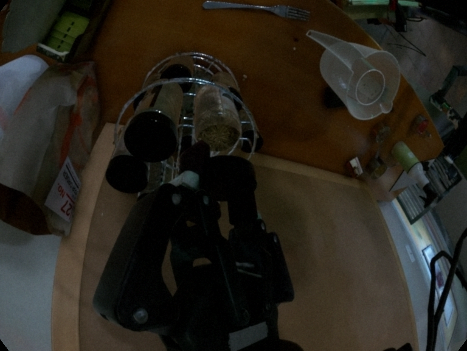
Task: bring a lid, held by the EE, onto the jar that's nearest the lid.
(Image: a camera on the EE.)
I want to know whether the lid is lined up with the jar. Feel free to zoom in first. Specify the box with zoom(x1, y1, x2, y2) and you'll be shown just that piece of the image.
zoom(110, 100, 260, 250)
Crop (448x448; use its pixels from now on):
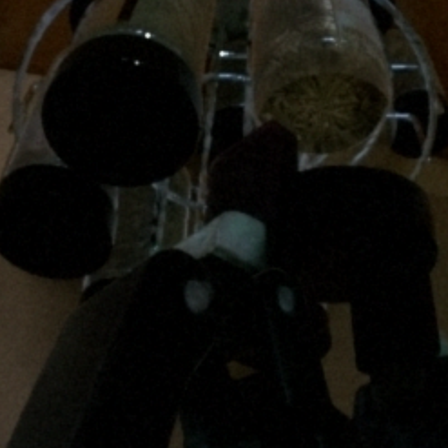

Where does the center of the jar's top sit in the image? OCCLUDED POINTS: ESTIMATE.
(322, 107)

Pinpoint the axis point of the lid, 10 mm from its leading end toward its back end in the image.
(340, 258)

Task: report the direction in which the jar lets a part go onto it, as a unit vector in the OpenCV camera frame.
[-0.14, -0.74, 0.66]

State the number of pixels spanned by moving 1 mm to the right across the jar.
3.4

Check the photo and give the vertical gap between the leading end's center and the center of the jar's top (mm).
44.8 mm

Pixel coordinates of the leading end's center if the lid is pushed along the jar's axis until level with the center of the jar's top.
(323, 106)

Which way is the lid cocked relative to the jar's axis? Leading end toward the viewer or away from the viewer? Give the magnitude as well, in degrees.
Toward, 11 deg

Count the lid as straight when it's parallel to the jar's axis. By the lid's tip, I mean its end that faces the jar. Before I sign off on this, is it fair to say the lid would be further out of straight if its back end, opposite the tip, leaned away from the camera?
Yes

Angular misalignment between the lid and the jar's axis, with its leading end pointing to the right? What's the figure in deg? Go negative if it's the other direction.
5
